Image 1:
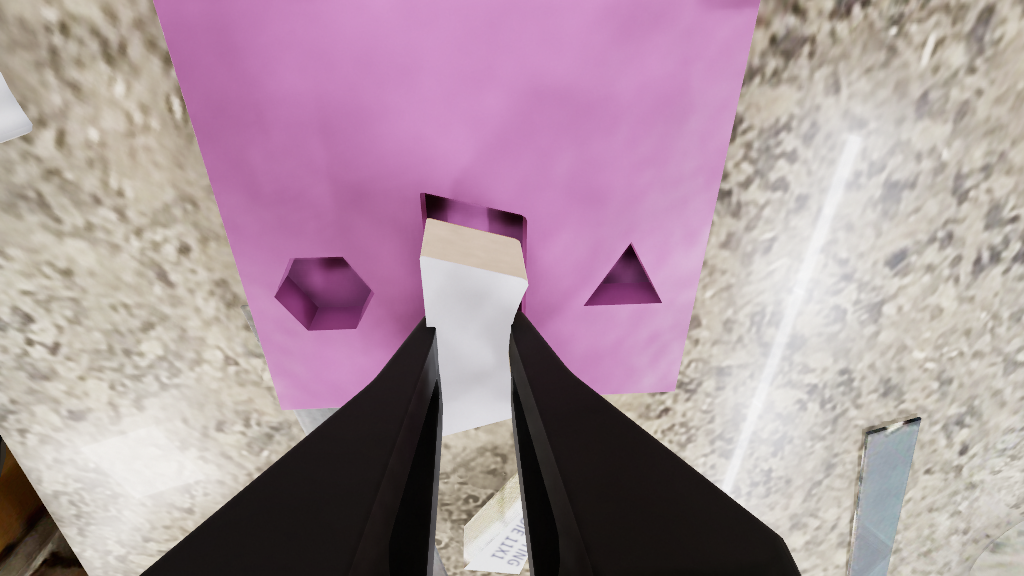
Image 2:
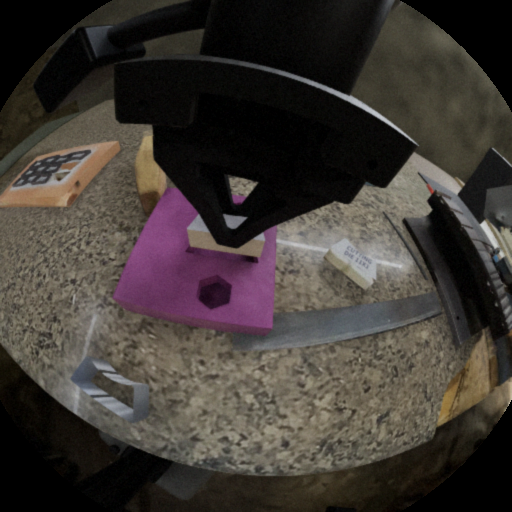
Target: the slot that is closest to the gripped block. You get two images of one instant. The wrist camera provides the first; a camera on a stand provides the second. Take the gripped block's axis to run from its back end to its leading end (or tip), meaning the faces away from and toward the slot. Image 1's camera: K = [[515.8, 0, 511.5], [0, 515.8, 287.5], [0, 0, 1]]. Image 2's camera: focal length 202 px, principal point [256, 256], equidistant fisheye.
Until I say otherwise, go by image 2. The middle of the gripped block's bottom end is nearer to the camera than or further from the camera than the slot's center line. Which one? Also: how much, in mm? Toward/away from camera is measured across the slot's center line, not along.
1 mm nearer

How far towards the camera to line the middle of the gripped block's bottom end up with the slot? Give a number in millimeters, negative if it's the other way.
-1
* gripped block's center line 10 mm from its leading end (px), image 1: [478, 332]
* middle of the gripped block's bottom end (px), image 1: [477, 308]
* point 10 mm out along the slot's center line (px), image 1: [478, 312]
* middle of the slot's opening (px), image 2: [224, 243]
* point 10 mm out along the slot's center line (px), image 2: [224, 234]
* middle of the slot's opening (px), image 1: [477, 289]
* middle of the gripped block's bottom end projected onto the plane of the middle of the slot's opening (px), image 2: [227, 244]
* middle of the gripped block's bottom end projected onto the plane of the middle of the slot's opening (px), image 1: [477, 297]
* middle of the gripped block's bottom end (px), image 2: [227, 240]
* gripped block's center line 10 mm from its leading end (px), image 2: [227, 230]
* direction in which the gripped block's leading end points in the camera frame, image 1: [-0.07, -0.52, 0.85]
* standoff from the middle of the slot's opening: 5 mm
